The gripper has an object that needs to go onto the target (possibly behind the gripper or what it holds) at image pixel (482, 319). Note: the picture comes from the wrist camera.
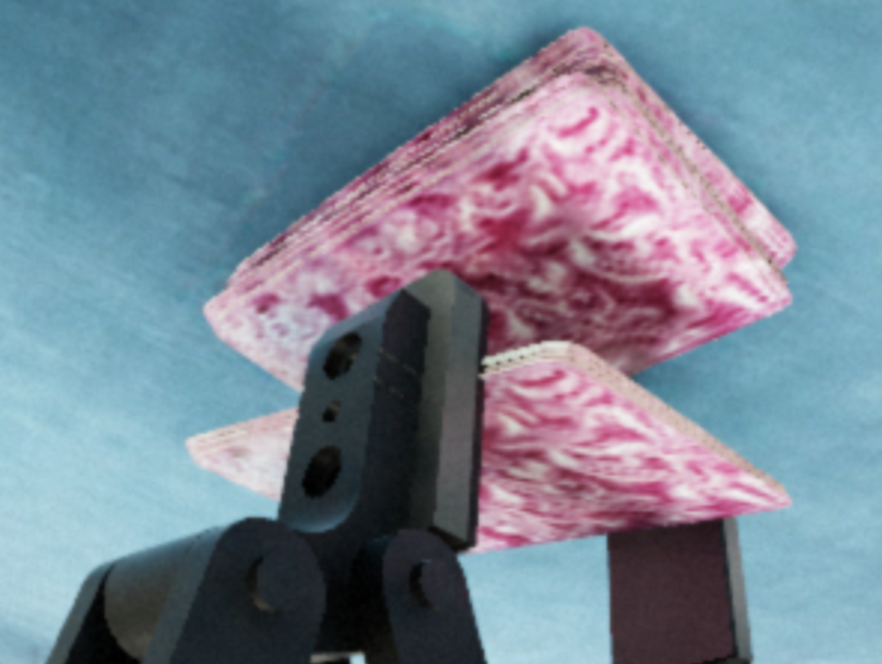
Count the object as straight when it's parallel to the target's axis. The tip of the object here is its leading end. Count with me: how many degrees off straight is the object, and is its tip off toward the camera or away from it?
11 degrees, toward the camera.
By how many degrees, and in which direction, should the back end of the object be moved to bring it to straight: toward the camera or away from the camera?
11°, toward the camera
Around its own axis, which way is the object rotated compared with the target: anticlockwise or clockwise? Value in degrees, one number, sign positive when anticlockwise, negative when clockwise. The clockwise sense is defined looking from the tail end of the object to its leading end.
1
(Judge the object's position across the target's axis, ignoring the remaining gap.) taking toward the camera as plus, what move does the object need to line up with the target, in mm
+9 mm
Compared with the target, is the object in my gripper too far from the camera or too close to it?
It's too far from the camera.
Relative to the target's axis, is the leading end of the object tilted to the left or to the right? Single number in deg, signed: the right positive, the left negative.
6
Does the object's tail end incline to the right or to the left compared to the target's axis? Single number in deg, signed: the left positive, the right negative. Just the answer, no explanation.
6
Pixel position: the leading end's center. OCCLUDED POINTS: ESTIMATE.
(474, 470)
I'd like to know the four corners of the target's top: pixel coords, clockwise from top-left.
(197, 321), (589, 75), (789, 302), (415, 469)
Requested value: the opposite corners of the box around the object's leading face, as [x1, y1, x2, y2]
[224, 348, 772, 539]
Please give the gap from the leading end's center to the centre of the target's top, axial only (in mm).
25 mm
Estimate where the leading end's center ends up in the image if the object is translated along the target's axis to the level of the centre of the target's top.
(481, 350)
